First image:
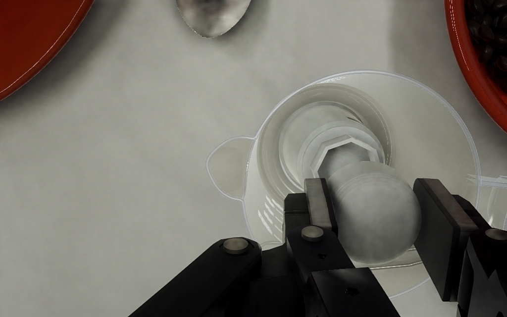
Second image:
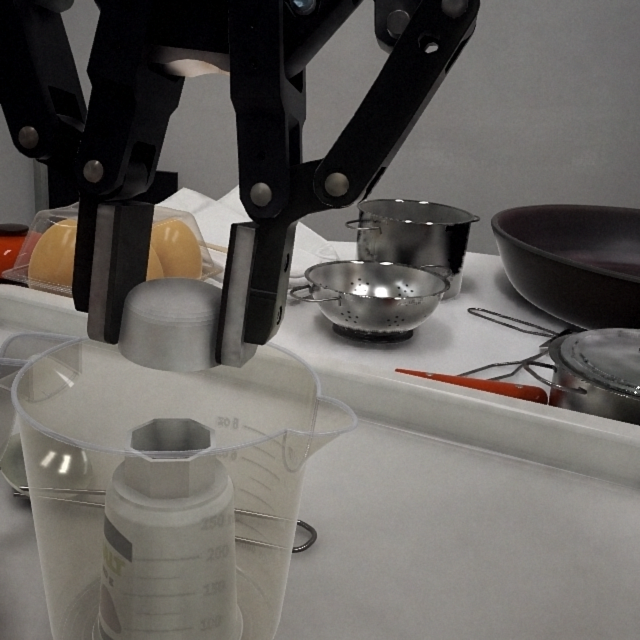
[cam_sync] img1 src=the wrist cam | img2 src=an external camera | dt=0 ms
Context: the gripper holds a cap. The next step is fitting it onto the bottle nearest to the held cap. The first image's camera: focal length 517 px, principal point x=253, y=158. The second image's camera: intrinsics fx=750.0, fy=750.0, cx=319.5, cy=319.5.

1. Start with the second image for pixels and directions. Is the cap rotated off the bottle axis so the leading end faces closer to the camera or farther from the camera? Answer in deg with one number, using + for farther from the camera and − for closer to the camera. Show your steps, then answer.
Leading end at x=177, y=345
10 mm back along its center line: x=179, y=312
If it were straight, that would be at x=178, y=311
The difference has a component of 0.6 px closer to the camera
At about 1.21 px/mm, that's 0.6 / 1.21 = 0.5 mm
Its back end leans asin(0.5 / 10) = 3° that way, so its leading end points farther from the camera
So: 3
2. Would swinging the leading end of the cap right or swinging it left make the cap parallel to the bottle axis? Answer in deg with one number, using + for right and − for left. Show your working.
Leading end at x=177, y=345
10 mm back along its center line: x=179, y=312
If it were straight, that would be at x=178, y=311
The difference has a component of 0.7 px right
At about 3.73 px/mm, that's 0.7 / 3.73 = 0.2 mm
Its back end leans asin(0.2 / 10) = 1° that way, so its leading end points left
So: 1
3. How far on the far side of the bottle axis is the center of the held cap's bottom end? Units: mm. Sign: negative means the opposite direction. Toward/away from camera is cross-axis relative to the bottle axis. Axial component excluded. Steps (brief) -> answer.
The second image: leading end at x=177, y=345, bottle at x=171, y=438
The first image: leading end at x=365, y=209, bottle at x=348, y=172
Let g be the gap along the axis, d the offset away from the second image's camera, and s the offset to the right in the second image
s ≈ 1.4 mm
In the second image it looks 25.5 mm out along the axis: 0.88 g + 0.48 d = 25.5
In the first image it looks 12.6 mm out along the axis: 0.27 g + 0.88 d - 0.38 s = 12.6
Solving: g = 25.0 mm, d = 7.2 mm
So: 7.2
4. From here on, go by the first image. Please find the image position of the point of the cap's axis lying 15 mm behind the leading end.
x=375, y=221
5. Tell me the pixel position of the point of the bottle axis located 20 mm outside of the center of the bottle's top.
x=359, y=184
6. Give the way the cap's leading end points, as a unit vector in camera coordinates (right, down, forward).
[0.03, -0.13, 0.99]
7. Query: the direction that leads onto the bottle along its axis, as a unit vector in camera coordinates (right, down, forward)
[-0.01, -0.17, 0.98]
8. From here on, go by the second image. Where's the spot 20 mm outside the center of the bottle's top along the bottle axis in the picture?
x=172, y=373
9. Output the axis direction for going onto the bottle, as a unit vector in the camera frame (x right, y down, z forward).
[-0.08, 0.94, 0.33]
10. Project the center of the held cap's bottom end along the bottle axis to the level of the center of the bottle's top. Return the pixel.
x=176, y=426
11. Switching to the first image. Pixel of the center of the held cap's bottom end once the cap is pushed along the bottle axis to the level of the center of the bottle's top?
x=350, y=191
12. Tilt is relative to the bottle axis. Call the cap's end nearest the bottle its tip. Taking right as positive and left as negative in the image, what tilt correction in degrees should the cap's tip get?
-2°
